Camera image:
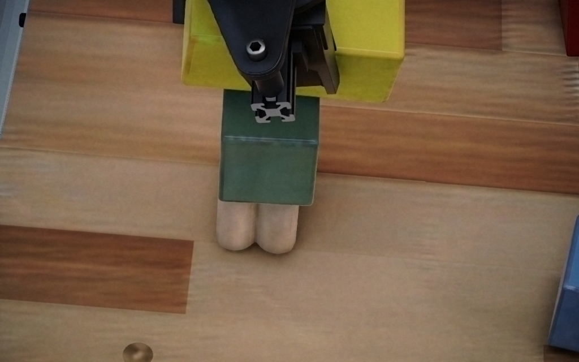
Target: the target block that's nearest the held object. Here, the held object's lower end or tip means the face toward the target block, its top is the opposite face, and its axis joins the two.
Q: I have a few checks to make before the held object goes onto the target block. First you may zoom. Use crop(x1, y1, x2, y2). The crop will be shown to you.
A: crop(160, 0, 440, 280)
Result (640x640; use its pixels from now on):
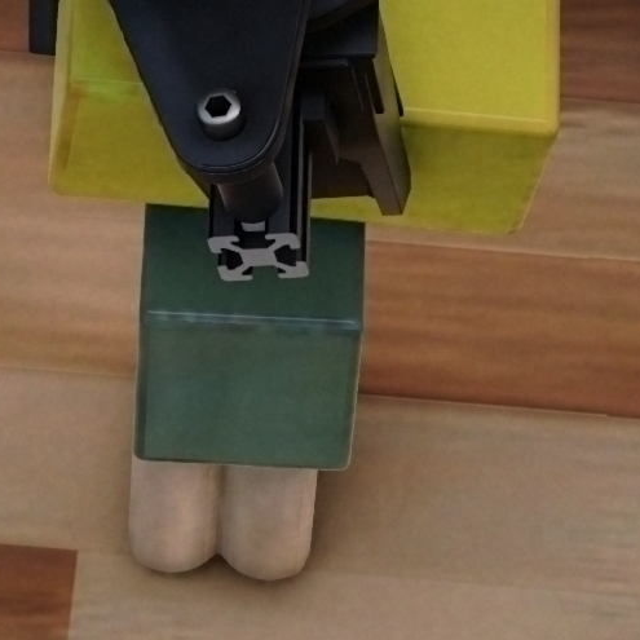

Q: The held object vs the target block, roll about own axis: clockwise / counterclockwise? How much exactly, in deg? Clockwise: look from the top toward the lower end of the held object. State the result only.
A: 1.4° counterclockwise

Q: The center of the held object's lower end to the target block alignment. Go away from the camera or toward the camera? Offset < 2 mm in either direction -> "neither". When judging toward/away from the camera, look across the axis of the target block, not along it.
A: Toward

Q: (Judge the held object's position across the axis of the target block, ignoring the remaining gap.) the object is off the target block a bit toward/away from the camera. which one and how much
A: away, 14.3 mm

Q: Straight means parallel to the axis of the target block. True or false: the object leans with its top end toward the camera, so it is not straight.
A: True

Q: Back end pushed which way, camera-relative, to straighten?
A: Away from the camera.

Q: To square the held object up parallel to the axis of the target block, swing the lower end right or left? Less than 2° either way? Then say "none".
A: Right

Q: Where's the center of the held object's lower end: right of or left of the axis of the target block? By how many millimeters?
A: 3.0 mm right

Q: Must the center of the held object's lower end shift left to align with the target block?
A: Yes

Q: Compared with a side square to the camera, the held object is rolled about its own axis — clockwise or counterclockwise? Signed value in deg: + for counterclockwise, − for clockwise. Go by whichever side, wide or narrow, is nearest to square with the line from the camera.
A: +12.0
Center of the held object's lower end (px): [287, 120]
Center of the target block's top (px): [254, 237]
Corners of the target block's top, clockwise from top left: [147, 146], [368, 159], [364, 330], [136, 317]
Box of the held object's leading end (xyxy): [46, 1, 520, 241]
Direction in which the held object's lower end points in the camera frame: [-0.13, 0.42, 0.90]
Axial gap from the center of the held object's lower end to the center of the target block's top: 6.8 mm
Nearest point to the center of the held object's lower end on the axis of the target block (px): [257, 201]
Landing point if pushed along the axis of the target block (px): [284, 156]
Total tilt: 15.6°
